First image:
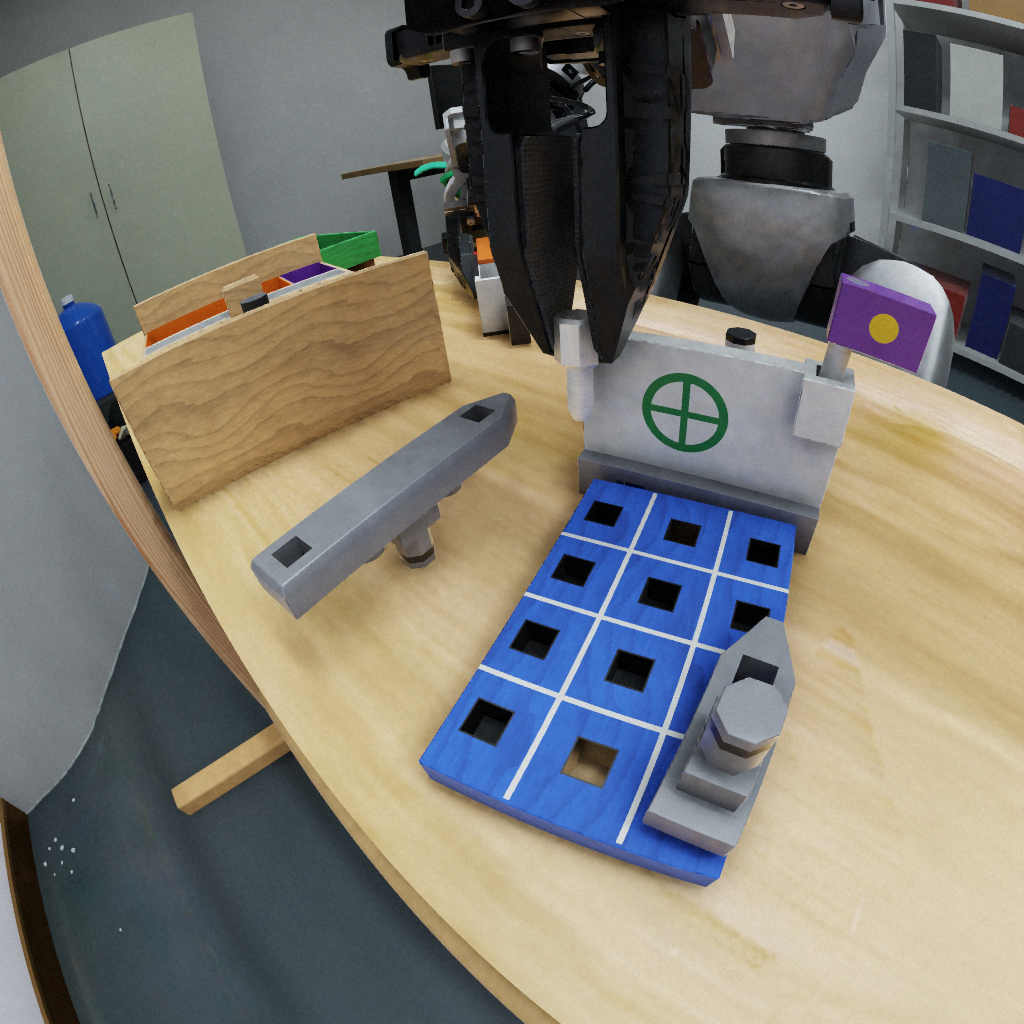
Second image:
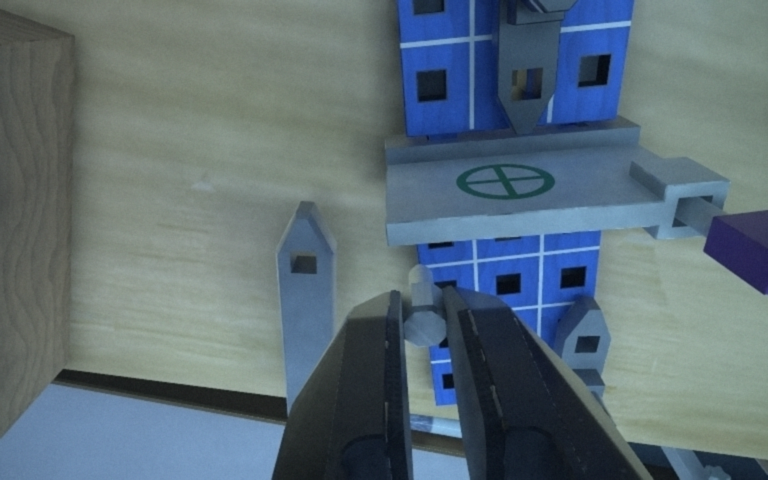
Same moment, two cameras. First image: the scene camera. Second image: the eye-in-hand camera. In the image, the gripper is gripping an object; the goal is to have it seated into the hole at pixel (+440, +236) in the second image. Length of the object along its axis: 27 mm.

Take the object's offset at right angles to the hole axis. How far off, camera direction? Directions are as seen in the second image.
4.7 mm too close to the camera.

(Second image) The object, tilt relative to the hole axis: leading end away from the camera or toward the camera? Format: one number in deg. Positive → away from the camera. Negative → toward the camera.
5

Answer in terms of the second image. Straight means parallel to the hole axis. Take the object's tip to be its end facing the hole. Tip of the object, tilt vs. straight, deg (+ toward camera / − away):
-5°

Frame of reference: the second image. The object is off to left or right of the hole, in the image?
Left

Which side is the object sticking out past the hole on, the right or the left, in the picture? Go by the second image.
left
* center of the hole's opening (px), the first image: (604, 513)
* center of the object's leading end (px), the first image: (580, 418)
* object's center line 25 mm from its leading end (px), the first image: (578, 322)
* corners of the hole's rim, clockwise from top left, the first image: (595, 501), (622, 507), (613, 526), (585, 519)
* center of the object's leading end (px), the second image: (420, 270)
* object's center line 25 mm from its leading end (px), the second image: (424, 323)
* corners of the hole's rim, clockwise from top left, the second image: (427, 227), (451, 224), (453, 245), (429, 248)
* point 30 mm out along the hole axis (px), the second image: (450, 289)
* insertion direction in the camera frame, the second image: [0.01, -0.48, 0.88]
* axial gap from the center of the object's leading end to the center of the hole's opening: 25.9 mm
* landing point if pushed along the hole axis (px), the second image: (415, 227)
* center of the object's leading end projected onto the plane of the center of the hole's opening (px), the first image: (583, 497)
